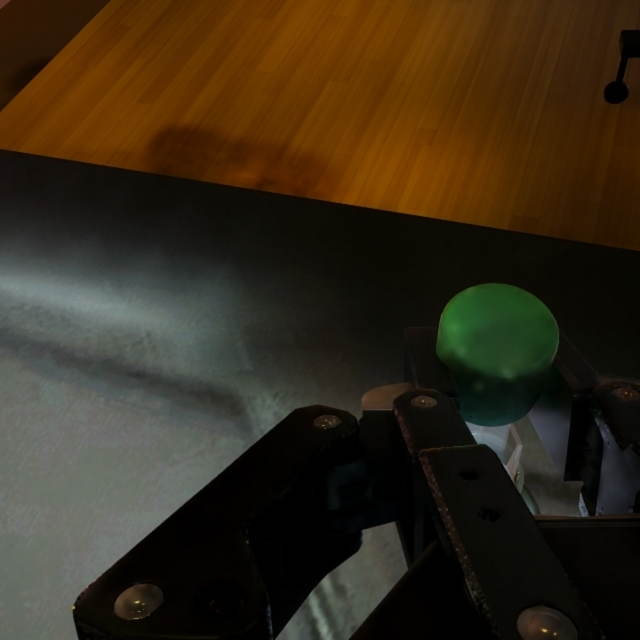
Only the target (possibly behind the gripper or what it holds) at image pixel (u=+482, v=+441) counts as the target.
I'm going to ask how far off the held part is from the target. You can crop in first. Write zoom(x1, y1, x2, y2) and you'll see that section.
zoom(360, 300, 580, 520)
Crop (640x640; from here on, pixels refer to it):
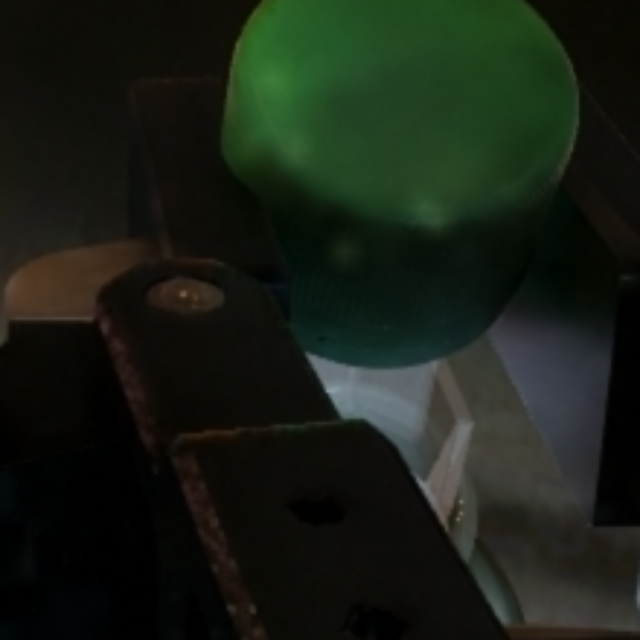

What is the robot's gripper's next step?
Swing the held part's back end 4° to the left, pivoting on its leading end. Move the held part 3.4 mm nearer to the camera. Then push it straight on.
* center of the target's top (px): (356, 411)
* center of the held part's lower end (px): (364, 235)
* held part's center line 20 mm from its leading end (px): (400, 97)
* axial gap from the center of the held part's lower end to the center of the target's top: 26.1 mm
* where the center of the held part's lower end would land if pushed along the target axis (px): (346, 376)
